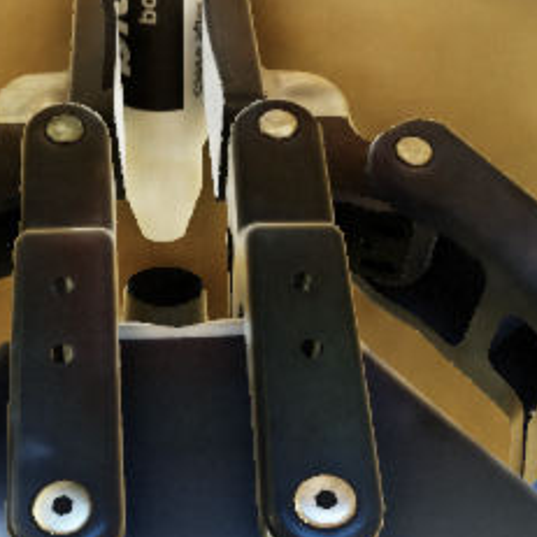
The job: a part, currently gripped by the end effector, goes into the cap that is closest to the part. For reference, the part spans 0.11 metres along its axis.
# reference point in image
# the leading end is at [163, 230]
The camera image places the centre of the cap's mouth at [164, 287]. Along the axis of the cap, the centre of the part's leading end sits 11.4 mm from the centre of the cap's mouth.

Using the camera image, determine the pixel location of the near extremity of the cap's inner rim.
[164, 307]

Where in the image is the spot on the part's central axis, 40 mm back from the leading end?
[160, 30]

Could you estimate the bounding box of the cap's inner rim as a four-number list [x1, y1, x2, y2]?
[126, 268, 203, 307]

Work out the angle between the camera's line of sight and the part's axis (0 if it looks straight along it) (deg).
59 deg

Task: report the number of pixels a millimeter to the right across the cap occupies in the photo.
5.3

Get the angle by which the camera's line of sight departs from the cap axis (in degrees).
59 deg

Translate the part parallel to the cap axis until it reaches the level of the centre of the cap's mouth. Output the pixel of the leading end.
[163, 282]

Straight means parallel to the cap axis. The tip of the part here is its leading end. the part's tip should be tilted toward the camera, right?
yes

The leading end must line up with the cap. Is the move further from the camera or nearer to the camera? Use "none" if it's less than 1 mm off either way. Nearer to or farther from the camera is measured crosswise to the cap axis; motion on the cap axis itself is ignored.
nearer

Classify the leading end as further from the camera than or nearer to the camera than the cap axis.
further
